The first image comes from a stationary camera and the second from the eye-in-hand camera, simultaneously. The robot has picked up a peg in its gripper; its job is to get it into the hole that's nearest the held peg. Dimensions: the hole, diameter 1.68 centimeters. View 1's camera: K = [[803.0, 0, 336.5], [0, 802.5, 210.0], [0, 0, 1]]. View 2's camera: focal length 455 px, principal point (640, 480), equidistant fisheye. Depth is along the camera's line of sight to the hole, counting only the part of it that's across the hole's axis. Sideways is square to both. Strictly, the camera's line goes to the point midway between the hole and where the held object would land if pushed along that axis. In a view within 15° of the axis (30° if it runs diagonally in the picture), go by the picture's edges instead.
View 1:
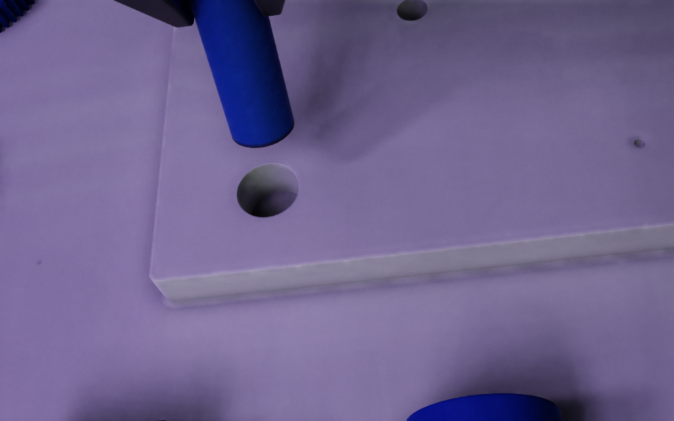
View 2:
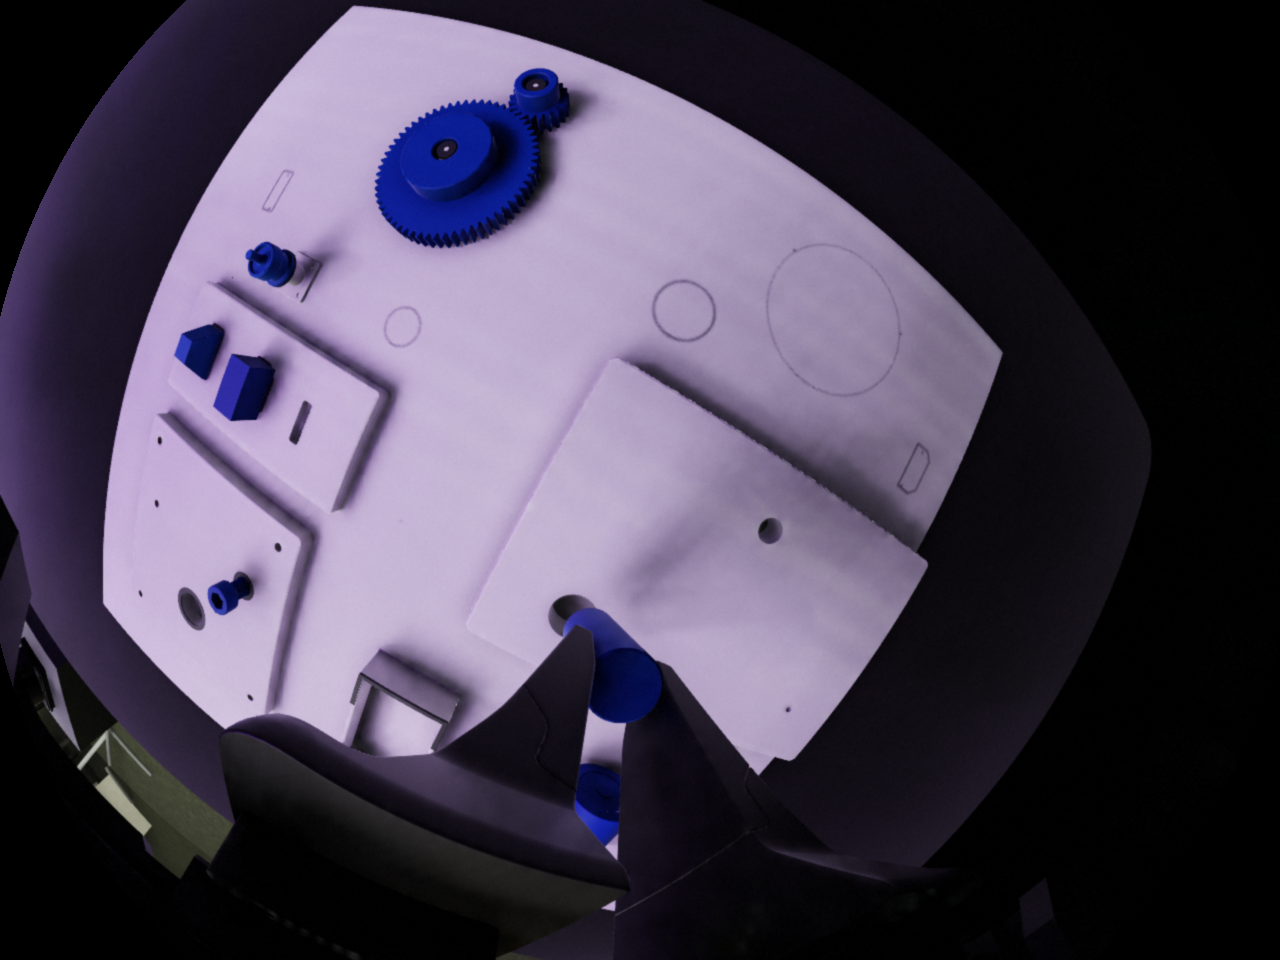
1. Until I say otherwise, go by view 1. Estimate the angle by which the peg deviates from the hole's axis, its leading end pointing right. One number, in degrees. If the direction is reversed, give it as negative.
-5
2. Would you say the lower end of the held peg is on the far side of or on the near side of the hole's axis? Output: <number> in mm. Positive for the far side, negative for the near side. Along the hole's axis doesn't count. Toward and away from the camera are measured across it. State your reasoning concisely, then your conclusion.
View 1: leading end at (263, 129), hole at (267, 189)
View 2: leading end at (589, 633), hole at (573, 617)
Let g be the gap along the axis, d the offset away from view 1's camera, and s the offset to the right in view 1
s ≈ 4.9 mm
In view 1 it looks 14.3 mm out along the axis: 0.59 g + 0.81 d - 0.02 s = 14.3
In view 2 it looks 4.4 mm out along the axis: 0.43 g - 0.9 d + 0.07 s = 4.4
Solving: g = 18.5 mm, d = 4.3 mm
Answer: 4.3
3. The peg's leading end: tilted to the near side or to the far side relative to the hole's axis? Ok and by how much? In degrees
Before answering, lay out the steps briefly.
If it were straight, the peg would be seen about 40° from end-on
It's seen about 56° from end-on
Its rear end leans 56 - 40 = 16° to the far side, so its leading end points to the near side
Answer: 16° to the near side
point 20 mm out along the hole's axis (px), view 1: (248, 145)
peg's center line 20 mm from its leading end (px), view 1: (244, 60)
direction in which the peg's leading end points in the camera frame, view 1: [0.16, 0.74, 0.66]
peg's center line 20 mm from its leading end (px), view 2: (600, 650)
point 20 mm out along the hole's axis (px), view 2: (571, 645)
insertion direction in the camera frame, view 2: [-0.10, -0.13, 0.99]
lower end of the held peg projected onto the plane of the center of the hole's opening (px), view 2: (590, 608)
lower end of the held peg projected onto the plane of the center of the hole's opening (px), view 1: (279, 170)
